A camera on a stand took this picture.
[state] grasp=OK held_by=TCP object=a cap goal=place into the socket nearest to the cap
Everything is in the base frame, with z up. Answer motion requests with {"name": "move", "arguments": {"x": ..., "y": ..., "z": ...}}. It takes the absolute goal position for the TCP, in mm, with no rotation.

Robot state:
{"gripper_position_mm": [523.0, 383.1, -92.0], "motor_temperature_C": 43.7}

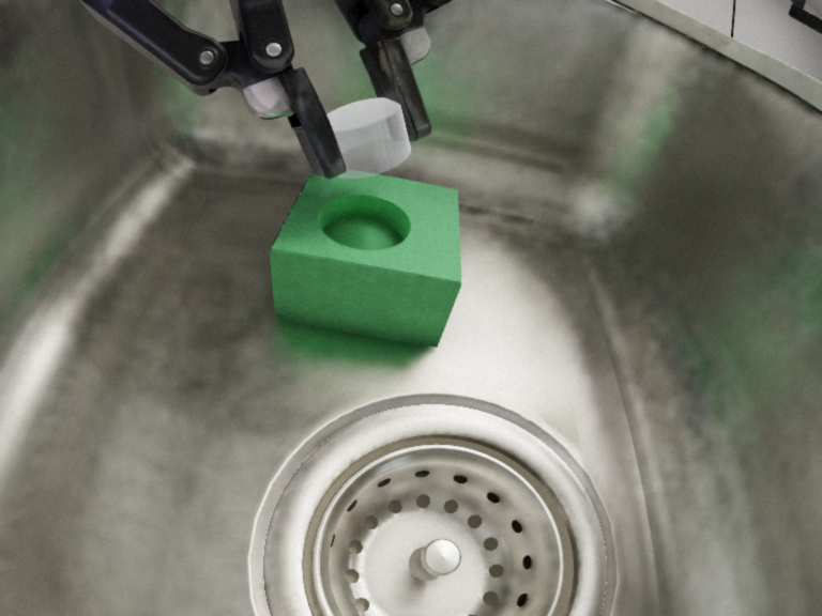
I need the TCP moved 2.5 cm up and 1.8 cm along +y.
{"name": "move", "arguments": {"x": 523.0, "y": 401.1, "z": -67.0}}

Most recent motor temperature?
43.7 C
